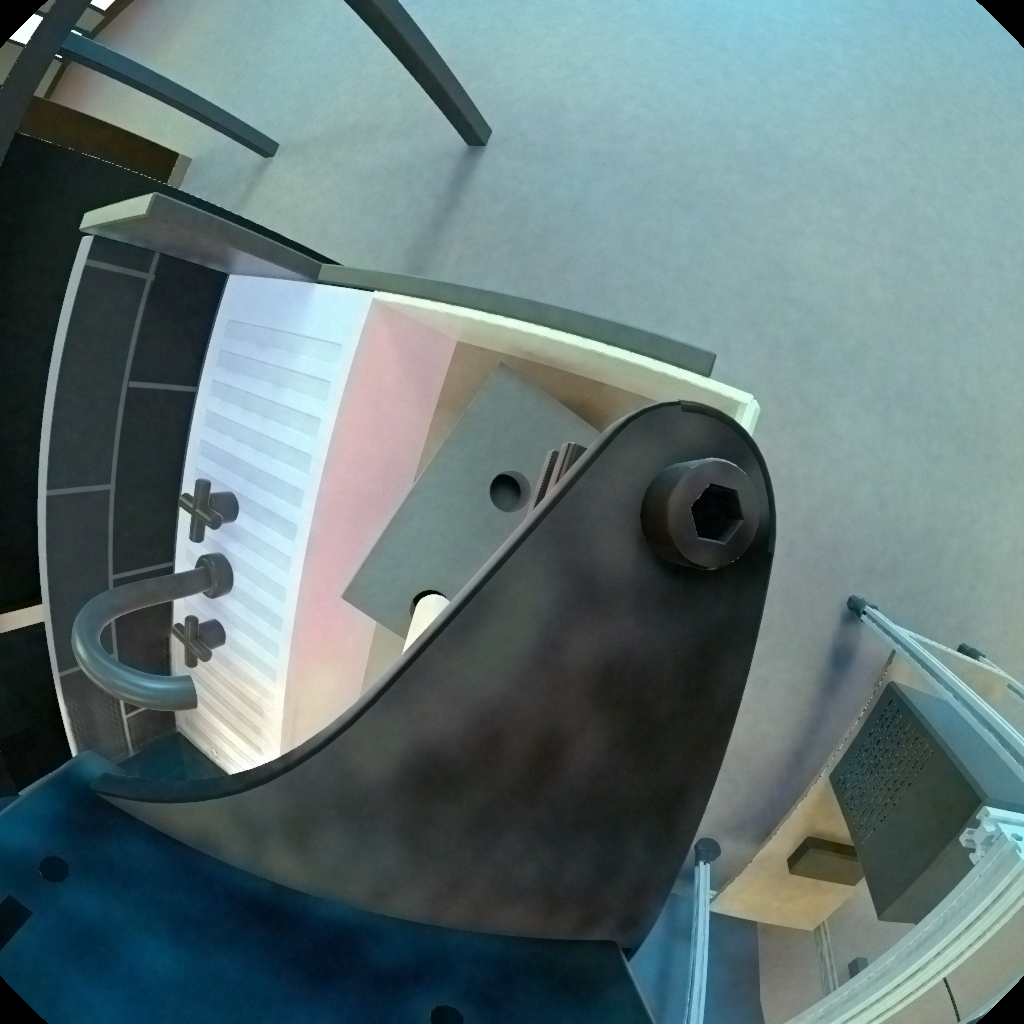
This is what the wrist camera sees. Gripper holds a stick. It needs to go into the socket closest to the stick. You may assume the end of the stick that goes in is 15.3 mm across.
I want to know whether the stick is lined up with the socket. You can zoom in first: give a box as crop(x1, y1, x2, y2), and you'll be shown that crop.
crop(390, 550, 490, 650)
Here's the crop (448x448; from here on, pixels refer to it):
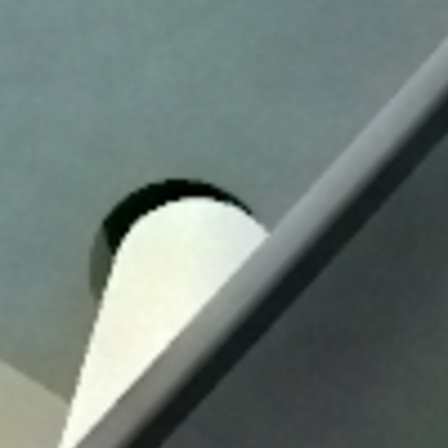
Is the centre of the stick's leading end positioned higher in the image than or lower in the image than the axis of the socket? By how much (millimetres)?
higher, 4.3 mm
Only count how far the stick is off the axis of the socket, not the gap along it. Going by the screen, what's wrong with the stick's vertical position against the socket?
It's high
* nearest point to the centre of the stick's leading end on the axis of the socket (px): [176, 330]
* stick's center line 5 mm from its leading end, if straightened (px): [197, 295]
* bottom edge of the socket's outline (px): [183, 360]
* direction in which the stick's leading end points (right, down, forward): [-0.14, -0.01, 0.99]
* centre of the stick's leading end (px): [198, 282]
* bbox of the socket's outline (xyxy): [88, 179, 273, 359]
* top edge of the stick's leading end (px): [196, 197]
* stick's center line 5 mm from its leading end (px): [197, 294]
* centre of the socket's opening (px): [180, 270]
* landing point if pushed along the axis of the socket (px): [200, 227]
